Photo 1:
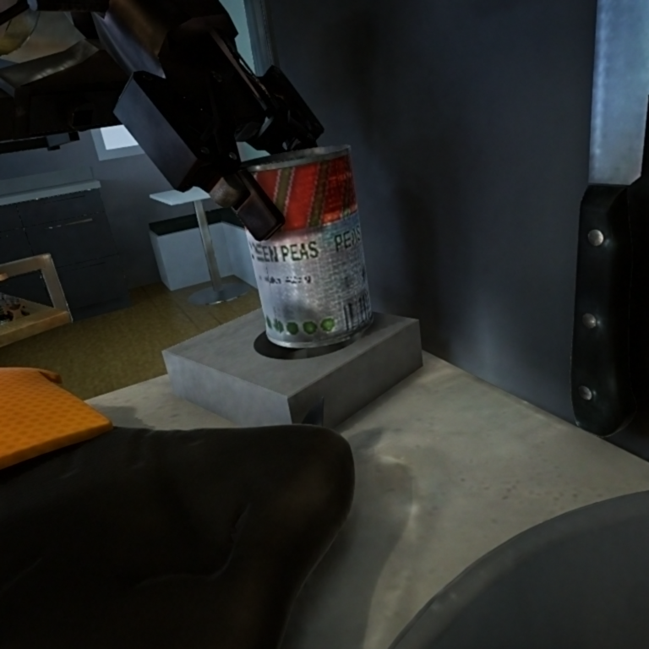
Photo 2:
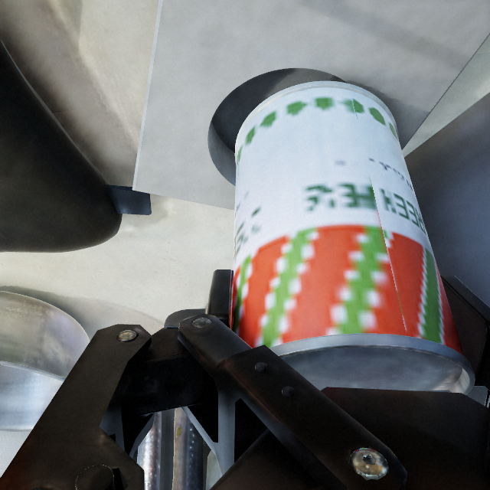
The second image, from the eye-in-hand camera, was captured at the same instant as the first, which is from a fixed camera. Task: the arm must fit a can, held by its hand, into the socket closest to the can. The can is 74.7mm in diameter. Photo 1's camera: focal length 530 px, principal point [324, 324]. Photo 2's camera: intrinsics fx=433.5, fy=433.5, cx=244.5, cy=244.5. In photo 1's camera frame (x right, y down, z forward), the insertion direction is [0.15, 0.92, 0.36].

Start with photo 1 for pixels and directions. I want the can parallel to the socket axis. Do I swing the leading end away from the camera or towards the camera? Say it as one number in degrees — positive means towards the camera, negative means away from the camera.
1
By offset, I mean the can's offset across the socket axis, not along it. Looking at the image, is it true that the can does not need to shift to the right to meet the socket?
Yes
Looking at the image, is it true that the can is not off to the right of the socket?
No
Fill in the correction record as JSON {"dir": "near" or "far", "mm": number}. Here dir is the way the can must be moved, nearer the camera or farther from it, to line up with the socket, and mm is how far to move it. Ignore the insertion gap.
{"dir": "near", "mm": 8.7}
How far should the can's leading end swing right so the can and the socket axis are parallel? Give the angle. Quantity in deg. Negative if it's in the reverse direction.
-1
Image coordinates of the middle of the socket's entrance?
[308, 335]
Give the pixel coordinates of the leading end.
[319, 324]
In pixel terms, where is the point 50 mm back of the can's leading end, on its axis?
[307, 254]
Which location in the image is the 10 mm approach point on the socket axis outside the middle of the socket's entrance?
[306, 321]
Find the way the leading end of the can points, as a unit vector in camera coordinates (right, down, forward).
[0.16, 0.91, 0.38]
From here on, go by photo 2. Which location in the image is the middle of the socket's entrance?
[288, 143]
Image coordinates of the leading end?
[314, 152]
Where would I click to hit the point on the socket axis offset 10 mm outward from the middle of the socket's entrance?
[290, 157]
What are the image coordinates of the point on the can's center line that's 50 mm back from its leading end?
[324, 236]
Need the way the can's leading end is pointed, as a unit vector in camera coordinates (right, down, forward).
[0.01, -0.80, 0.60]
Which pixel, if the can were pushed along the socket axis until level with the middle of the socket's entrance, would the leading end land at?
[313, 148]
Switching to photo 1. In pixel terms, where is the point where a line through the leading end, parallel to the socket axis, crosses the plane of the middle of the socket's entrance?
[320, 328]
